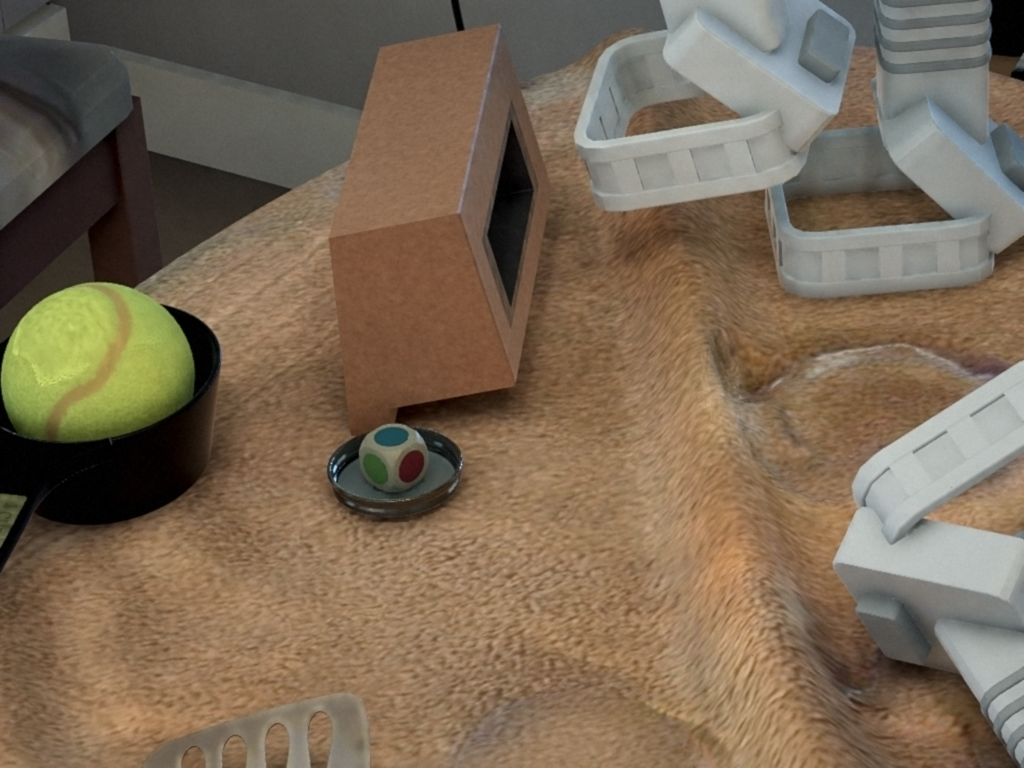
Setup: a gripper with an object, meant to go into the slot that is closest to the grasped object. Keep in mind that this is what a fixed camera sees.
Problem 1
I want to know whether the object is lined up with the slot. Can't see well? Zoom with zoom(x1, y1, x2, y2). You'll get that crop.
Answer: zoom(360, 0, 940, 580)
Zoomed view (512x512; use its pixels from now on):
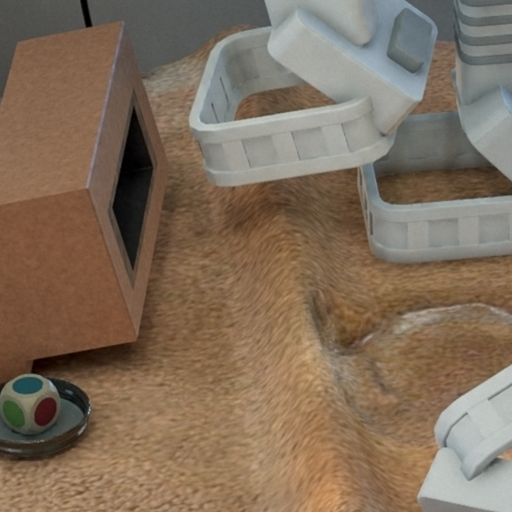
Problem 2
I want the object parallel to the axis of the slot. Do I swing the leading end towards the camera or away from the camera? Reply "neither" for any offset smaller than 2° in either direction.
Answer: towards
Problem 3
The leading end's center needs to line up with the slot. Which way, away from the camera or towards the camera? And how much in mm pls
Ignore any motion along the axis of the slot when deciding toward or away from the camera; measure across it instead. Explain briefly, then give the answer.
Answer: Leading end at (208, 112), slot at (133, 187)
Gap along the axis ≈ 26.6 mm
Pushed straight in, it lands at (144, 125)
Its miss has a component of 22.1 px away from the camera
Scale that way ≈ 0.57 px/mm
Offset = 22.1 / 0.57 = 38.8 mm
Answer: towards, 38.8 mm
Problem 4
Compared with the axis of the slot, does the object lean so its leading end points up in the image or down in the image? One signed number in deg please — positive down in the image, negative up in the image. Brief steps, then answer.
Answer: Leading end at (208, 112)
50 mm back along its center line: (329, 92)
If it were straight, that would be at (331, 88)
The difference has a component of 3.6 px down in the image
At about 2.56 px/mm, that's 3.6 / 2.56 = 1.4 mm
Its back end leans asin(1.4 / 50) = 2° that way, so its leading end points up in the image
Answer: -2
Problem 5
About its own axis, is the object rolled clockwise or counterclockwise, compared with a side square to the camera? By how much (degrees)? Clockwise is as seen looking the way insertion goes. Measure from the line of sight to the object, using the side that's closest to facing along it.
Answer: counterclockwise, 29°
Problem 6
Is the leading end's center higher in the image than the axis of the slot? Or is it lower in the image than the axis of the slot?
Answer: higher
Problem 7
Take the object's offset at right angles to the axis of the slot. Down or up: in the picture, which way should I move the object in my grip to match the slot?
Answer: down
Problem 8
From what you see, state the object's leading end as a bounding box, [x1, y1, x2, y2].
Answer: [185, 44, 230, 182]
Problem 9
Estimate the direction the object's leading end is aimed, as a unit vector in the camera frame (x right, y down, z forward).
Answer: [-0.94, 0.14, 0.31]
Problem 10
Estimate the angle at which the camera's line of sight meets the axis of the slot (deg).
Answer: 77°
